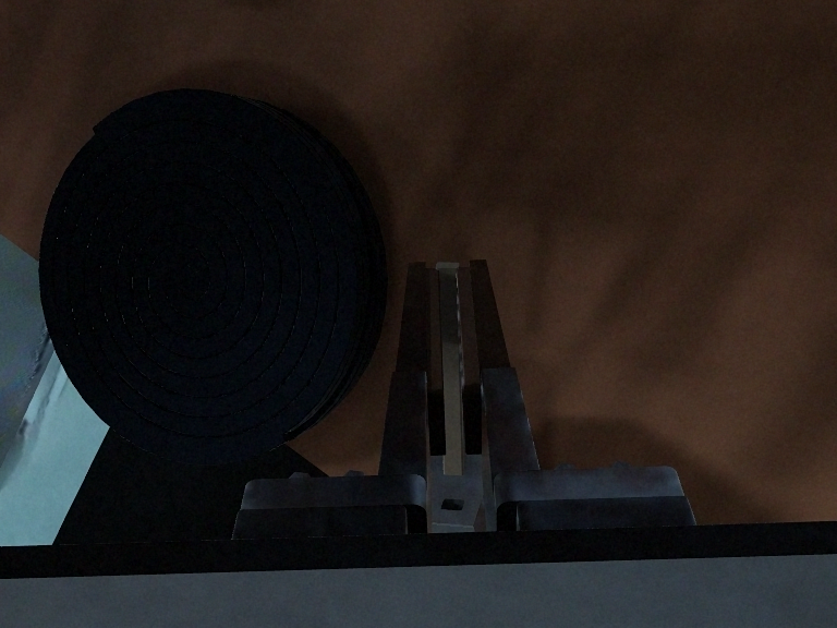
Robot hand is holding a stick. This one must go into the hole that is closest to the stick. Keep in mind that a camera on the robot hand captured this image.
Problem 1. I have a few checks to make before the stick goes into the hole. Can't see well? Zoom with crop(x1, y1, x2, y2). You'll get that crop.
crop(360, 350, 540, 530)
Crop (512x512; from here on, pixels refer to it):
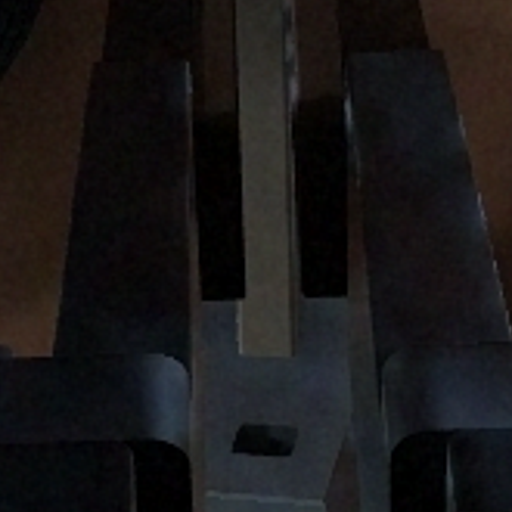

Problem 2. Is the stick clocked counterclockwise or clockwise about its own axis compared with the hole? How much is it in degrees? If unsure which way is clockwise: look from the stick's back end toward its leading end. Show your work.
Across its leading end, its midline runs from (240, 344) to (297, 347)
Matched to the hole, that would run from (241, 341) to (296, 350)
So it's rolled about 10° counterclockwise
So: counterclockwise, 10 degrees

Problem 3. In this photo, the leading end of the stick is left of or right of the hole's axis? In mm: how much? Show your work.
Leading end at (268, 345), hole at (265, 440)
Gap along the axis ≈ 9.0 mm
Pushed straight in, it lands at (287, 419)
Its miss has a component of 26.4 px right
Scale that way ≈ 11.24 px/mm
Offset = 26.4 / 11.24 = 2.3 mm
So: right, 2.3 mm

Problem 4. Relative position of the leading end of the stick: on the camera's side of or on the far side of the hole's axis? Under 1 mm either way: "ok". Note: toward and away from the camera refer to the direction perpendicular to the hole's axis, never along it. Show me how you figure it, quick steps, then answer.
Leading end at (268, 345), hole at (265, 440)
Gap along the axis ≈ 9.0 mm
Pushed straight in, it lands at (287, 419)
Its miss has a component of 14.3 px away from the camera
Scale that way ≈ 7.91 px/mm
Offset = 14.3 / 7.91 = 1.8 mm
So: far side

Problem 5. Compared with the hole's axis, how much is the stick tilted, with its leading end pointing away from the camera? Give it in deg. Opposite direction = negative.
-4

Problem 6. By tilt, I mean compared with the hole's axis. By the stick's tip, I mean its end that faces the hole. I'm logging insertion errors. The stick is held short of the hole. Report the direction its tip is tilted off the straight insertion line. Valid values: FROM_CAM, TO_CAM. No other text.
TO_CAM

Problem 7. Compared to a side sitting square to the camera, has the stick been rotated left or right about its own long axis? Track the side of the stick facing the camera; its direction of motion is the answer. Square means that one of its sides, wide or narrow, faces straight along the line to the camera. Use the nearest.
left

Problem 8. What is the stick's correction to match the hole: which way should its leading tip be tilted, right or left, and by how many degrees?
Right, 10 degrees

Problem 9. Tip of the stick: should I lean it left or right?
Right.

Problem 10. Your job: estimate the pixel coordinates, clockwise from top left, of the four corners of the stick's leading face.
(242, 333), (298, 336), (295, 357), (238, 354)

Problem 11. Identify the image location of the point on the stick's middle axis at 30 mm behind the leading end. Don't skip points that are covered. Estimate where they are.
(259, 51)

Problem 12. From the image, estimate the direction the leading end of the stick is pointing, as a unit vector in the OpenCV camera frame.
[0.04, 0.89, 0.46]

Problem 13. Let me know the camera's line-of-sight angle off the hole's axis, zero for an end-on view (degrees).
46 degrees

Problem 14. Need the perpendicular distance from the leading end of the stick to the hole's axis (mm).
3.0 mm

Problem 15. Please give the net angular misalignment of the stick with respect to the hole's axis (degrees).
11 degrees
